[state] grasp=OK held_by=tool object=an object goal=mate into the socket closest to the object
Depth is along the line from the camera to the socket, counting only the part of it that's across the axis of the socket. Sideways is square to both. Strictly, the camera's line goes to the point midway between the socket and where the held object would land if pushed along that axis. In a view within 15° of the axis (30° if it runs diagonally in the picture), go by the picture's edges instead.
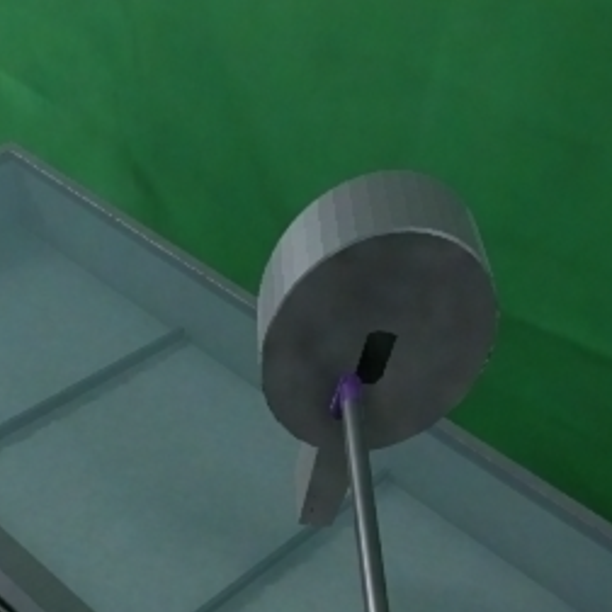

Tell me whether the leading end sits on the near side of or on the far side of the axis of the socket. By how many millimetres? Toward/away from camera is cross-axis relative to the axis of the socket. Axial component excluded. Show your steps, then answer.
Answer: Leading end at (344, 391), socket at (374, 358)
Gap along the axis ≈ 6.3 mm
Pushed straight in, it lands at (342, 377)
Its miss has a component of 7.9 px to the far side
Scale that way ≈ 3.26 px/mm
Offset = 7.9 / 3.26 = 2.4 mm
Answer: Far side, 2.4 mm

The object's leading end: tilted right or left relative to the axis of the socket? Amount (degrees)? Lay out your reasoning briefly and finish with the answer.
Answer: Leading end at (344, 391)
50 mm back along its center line: (359, 526)
If it were straight, that would be at (360, 525)
The difference has a component of 1.4 px left
At about 4.33 px/mm, that's 1.4 / 4.33 = 0.3 mm
Its back end leans asin(0.3 / 50) = 0° that way
Answer: 0°

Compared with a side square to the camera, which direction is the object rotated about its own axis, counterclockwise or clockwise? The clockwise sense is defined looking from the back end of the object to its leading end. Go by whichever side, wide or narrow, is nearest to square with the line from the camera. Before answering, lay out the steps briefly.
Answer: Across its leading end, its midline runs from (335, 390) to (352, 392)
Square to the camera, that would run from (334, 394) to (353, 389)
So it's rolled about 26° clockwise
Answer: Clockwise
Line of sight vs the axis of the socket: 35°
